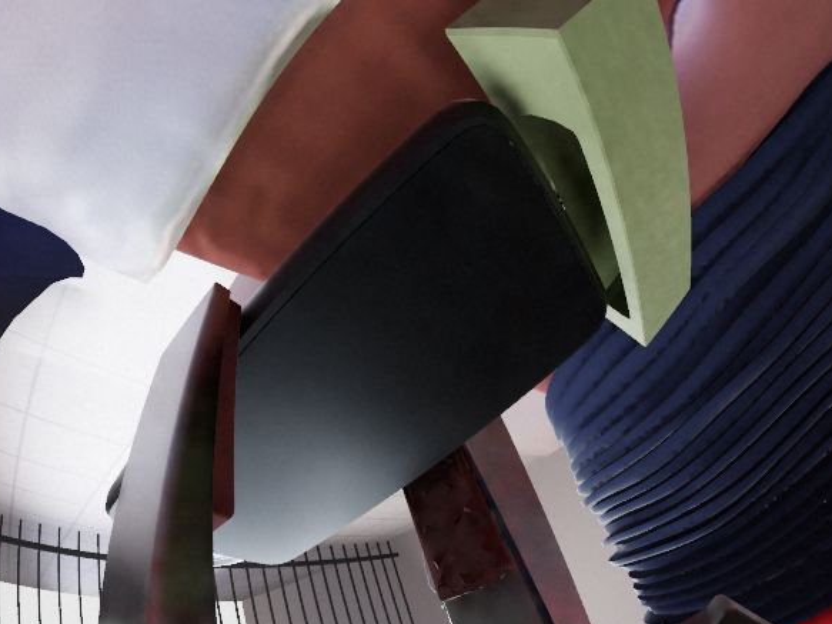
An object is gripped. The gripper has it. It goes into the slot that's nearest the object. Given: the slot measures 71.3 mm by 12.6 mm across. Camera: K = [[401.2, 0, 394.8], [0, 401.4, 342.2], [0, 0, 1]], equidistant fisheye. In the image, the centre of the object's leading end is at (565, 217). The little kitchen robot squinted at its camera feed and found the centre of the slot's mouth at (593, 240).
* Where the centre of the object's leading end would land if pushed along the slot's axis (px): (575, 205)
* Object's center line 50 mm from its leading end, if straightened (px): (402, 396)
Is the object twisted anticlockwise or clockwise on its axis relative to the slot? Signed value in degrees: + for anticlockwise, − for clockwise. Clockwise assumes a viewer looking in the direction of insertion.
9
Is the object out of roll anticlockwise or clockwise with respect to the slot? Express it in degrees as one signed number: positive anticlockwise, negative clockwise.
9
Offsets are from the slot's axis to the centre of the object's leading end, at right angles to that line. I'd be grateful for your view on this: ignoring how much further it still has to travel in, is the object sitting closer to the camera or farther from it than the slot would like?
closer
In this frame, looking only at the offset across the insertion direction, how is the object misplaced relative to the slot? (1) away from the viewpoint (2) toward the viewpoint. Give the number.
2
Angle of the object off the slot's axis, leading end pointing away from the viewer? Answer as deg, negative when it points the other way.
-5
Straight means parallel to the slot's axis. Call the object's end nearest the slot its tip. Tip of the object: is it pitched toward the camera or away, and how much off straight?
Toward, 5°
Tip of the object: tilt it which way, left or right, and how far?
7° to the left
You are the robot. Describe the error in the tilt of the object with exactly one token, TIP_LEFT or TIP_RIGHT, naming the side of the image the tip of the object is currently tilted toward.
TIP_RIGHT
